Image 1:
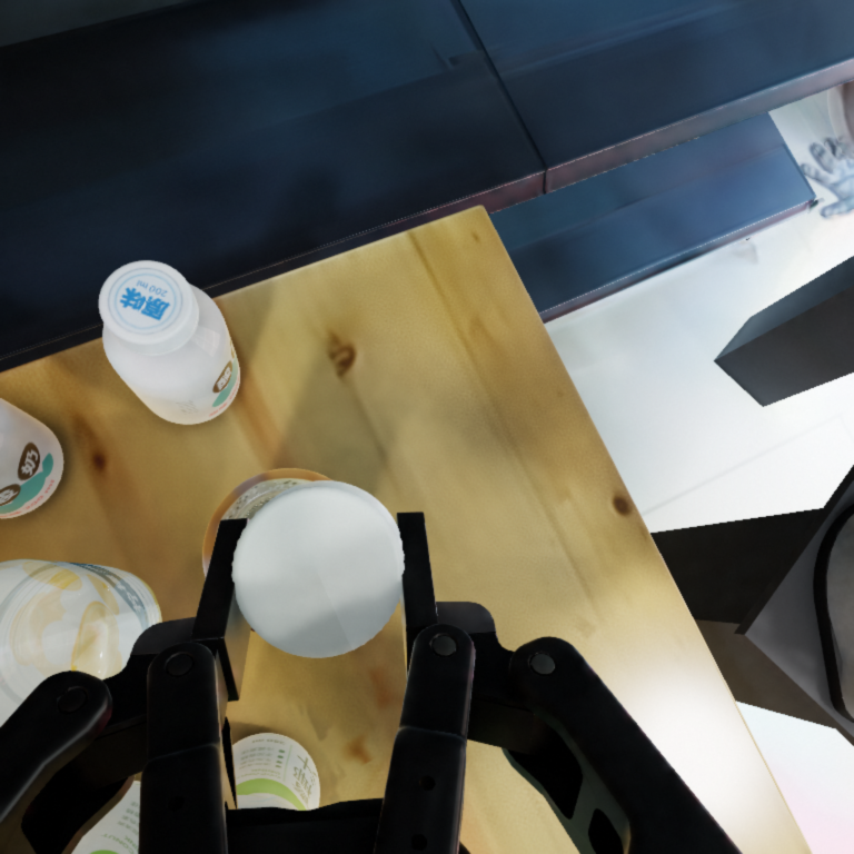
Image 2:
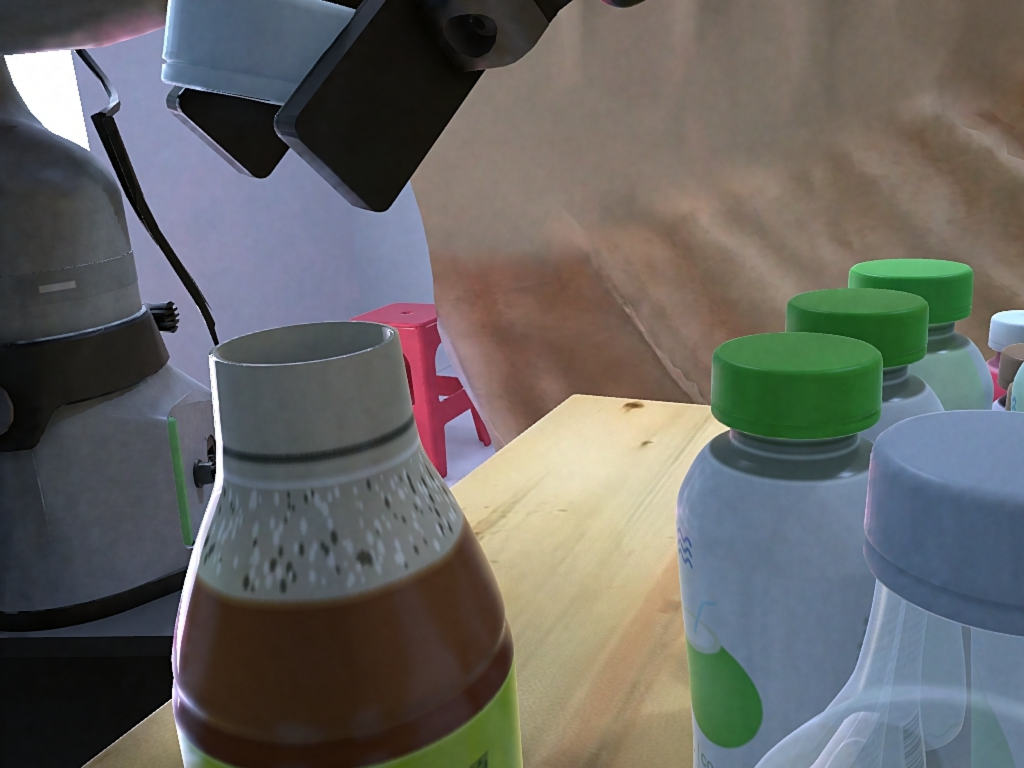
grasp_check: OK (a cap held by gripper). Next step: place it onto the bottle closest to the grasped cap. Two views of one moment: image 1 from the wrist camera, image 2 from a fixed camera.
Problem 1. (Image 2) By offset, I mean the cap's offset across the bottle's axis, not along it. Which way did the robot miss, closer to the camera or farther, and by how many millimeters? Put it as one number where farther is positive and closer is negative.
+13 mm
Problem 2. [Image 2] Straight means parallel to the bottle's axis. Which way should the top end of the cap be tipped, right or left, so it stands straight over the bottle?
It should be tipped left.
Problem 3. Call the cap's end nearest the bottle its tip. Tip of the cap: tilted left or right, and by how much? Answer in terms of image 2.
Left by 14°
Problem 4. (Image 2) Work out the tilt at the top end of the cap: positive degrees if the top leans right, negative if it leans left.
+14°
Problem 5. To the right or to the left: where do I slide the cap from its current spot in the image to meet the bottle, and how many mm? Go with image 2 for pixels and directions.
To the left, 1 mm
